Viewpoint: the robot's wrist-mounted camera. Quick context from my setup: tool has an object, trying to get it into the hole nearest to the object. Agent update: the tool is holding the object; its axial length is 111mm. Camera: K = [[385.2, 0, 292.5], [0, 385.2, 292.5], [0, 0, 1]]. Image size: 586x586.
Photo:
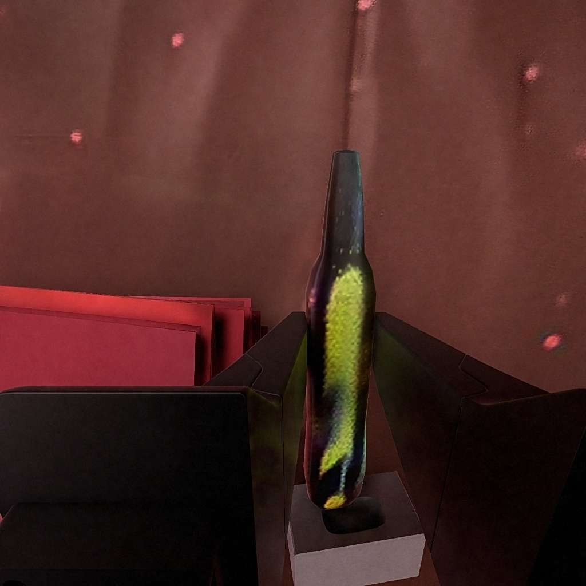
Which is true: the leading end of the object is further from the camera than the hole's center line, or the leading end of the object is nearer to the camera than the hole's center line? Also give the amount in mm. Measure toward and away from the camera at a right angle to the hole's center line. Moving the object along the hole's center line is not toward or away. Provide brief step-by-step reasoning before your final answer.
Leading end at (332, 503), hole at (353, 514)
Gap along the axis ≈ 3.7 mm
Pushed straight in, it lands at (332, 510)
Its miss has a component of 0.5 px further from the camera
Scale that way ≈ 2.74 px/mm
Offset = 0.5 / 2.74 = 0.2 mm
So: further, 0.2 mm
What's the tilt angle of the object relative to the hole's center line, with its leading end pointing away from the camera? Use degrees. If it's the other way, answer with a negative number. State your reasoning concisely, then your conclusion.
Leading end at (332, 503)
50 mm back along its center line: (338, 376)
If it were straight, that would be at (337, 382)
The difference has a component of 7.1 px further from the camera
At about 2.16 px/mm, that's 7.1 / 2.16 = 3.3 mm
Its tail end leans asin(3.3 / 50) = 4° that way, so its leading end points nearer to the camera
So: -4
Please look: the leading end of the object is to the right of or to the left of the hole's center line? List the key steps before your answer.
Leading end at (332, 503), hole at (353, 514)
Gap along the axis ≈ 3.7 mm
Pushed straight in, it lands at (332, 510)
Its miss has a component of 21.2 px to the left
Scale that way ≈ 3.01 px/mm
Offset = 21.2 / 3.01 = 7.0 mm
So: left
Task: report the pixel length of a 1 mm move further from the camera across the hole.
2.8
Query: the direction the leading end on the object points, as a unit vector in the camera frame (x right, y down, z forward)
[0.01, 0.93, 0.36]
